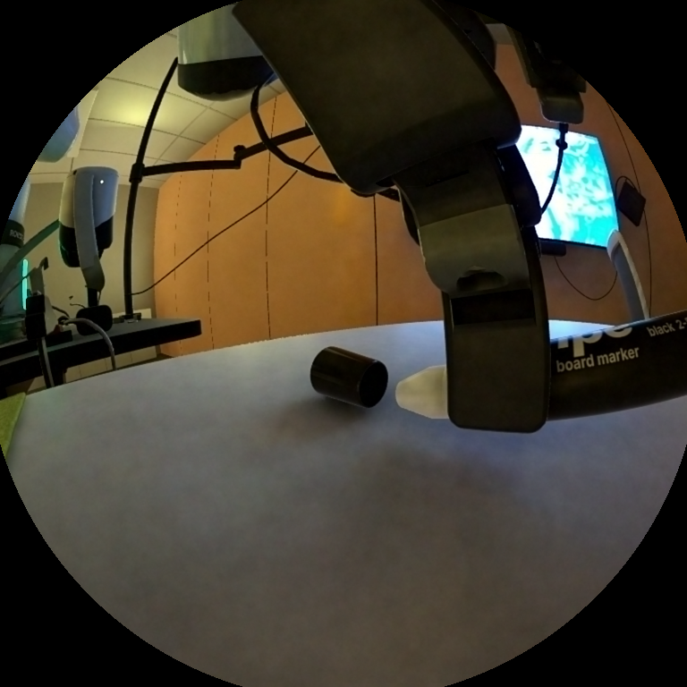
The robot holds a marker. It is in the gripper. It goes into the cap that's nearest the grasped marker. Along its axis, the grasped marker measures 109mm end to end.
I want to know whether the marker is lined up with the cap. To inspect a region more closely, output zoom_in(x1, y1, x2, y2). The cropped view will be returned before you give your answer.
zoom_in(350, 310, 520, 480)
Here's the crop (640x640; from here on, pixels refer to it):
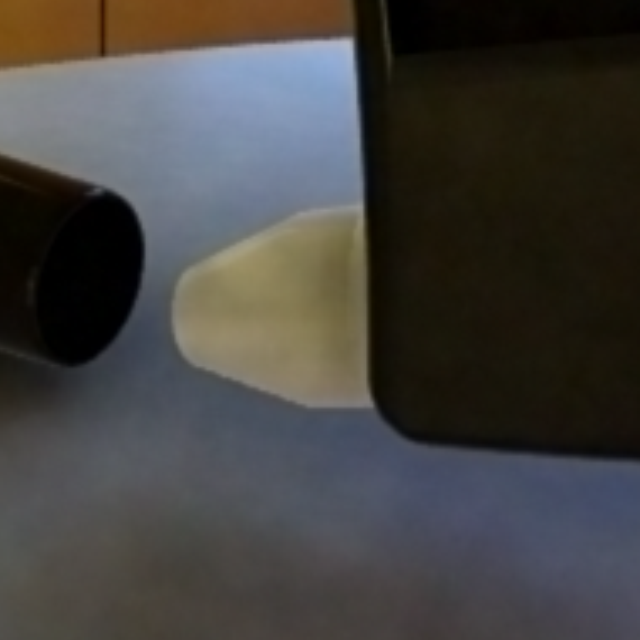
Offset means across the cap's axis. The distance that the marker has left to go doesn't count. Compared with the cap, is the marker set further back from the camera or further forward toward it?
Further forward
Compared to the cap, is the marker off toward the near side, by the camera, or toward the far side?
Toward the near side, 1.9 mm.
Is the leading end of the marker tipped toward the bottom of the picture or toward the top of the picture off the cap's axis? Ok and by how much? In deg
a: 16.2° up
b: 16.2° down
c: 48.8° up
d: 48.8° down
b
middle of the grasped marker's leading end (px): x=199, y=315
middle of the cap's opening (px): x=92, y=280
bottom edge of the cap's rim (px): x=66, y=359
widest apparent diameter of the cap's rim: 165 px
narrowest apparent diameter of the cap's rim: 94 px
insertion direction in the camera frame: [-0.70, -0.14, 0.70]
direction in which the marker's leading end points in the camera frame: [-0.70, 0.16, 0.69]
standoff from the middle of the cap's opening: 12.4 mm
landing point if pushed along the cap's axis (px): x=79, y=278
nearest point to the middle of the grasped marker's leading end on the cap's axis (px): x=210, y=316
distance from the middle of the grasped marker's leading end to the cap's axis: 1.9 mm
